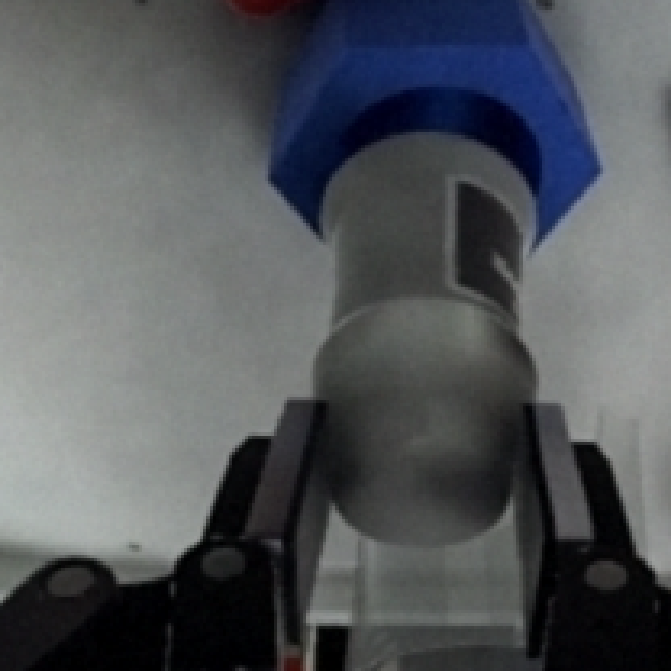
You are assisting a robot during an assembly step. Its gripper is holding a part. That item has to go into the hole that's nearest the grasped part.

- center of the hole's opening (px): (436, 175)
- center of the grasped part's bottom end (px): (428, 219)
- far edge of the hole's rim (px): (442, 253)
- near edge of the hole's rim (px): (429, 86)
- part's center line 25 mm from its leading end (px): (426, 303)
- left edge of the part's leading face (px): (323, 223)
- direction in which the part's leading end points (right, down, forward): [0.05, -0.71, 0.70]
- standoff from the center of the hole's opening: 9.0 mm
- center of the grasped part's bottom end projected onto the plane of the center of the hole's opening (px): (426, 191)

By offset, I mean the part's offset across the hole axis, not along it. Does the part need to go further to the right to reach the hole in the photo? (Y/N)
Y

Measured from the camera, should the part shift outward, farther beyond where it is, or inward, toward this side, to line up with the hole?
Inward

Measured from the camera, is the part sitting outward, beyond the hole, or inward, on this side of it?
Outward

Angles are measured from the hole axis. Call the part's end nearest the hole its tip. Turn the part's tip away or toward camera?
toward

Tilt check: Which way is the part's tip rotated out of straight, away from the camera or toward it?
The tip is rotated 2° away from the camera.

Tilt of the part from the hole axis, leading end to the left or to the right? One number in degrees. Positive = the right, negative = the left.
4

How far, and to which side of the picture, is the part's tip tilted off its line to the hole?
4° to the right
